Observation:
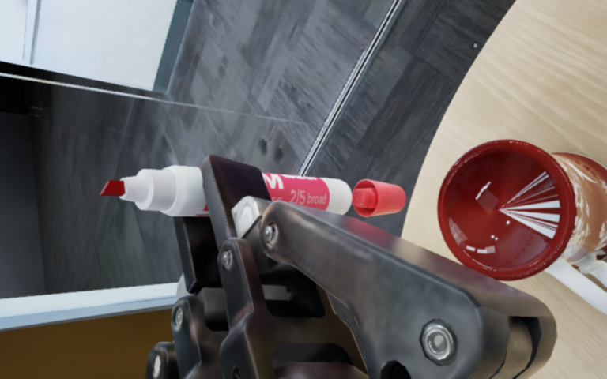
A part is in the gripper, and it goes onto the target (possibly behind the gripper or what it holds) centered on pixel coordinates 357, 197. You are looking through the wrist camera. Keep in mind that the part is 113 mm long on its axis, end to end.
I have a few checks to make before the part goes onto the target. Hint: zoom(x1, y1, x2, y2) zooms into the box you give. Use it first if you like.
zoom(290, 130, 410, 250)
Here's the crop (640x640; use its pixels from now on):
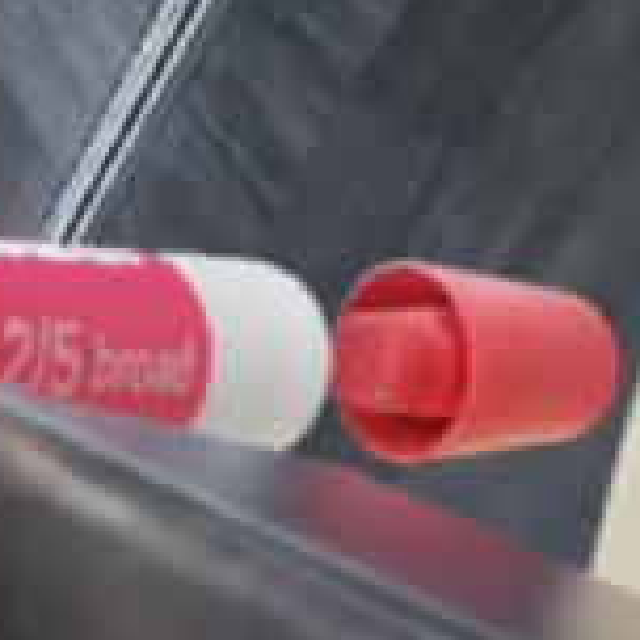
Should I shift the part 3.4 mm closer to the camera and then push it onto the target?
Not yet. Swing the part's back end 11° farther from the camera, pivoting on its leading end. Then make that move, and slide it straight on.
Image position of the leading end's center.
[252, 361]
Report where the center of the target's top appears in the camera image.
[358, 360]
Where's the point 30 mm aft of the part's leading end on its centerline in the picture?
[29, 351]
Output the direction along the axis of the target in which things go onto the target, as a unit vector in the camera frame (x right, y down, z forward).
[0.79, 0.04, 0.61]
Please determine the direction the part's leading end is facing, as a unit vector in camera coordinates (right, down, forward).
[0.66, 0.04, 0.75]
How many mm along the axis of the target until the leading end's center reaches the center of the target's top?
10.1 mm
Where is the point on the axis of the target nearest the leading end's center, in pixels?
[277, 358]
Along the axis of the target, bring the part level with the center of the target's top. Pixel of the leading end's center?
[332, 363]
